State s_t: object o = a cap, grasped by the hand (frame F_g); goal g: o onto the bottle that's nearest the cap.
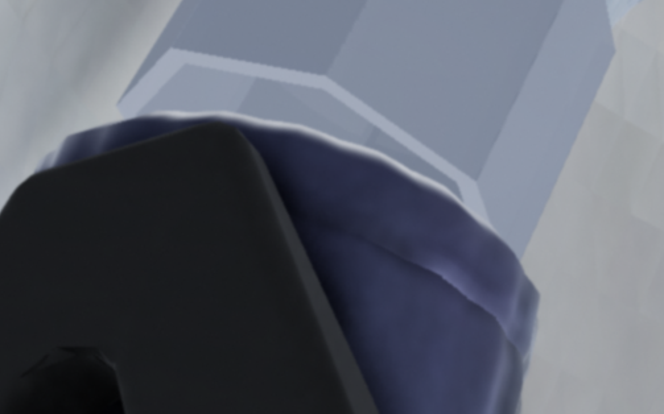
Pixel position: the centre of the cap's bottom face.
(290, 231)
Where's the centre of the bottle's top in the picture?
(310, 193)
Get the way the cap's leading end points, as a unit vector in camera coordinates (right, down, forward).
[0.28, -0.86, 0.42]
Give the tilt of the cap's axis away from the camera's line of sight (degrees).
66
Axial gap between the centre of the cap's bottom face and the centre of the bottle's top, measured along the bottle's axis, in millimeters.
3.2 mm
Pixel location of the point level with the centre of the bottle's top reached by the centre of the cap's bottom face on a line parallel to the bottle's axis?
(310, 194)
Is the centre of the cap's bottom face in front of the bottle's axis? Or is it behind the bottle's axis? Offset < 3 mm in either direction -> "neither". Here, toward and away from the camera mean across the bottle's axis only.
neither
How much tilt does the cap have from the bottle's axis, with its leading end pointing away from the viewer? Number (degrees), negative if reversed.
-1
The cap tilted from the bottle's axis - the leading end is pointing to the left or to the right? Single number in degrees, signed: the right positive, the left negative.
-10
